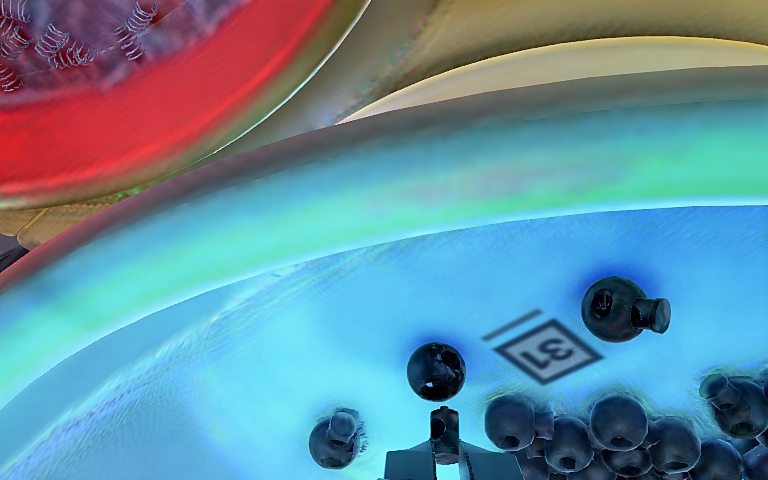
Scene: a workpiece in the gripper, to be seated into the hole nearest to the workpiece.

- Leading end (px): [444, 407]
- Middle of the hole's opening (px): [435, 391]
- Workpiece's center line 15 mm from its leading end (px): [445, 457]
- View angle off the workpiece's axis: 66 degrees
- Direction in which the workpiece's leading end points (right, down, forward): [0.03, -0.81, 0.58]
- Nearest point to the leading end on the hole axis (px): [435, 413]
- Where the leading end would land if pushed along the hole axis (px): [444, 385]
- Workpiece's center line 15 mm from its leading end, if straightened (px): [443, 453]
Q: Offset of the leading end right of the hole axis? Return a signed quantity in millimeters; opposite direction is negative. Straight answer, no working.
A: 3
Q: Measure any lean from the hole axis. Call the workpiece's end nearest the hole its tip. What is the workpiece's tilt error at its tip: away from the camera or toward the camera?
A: The tip is off by 9° toward the camera.
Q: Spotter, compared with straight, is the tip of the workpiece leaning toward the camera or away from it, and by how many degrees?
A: Toward the camera, 9°
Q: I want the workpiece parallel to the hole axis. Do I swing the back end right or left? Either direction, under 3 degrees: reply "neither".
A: neither
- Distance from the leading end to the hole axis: 4 mm
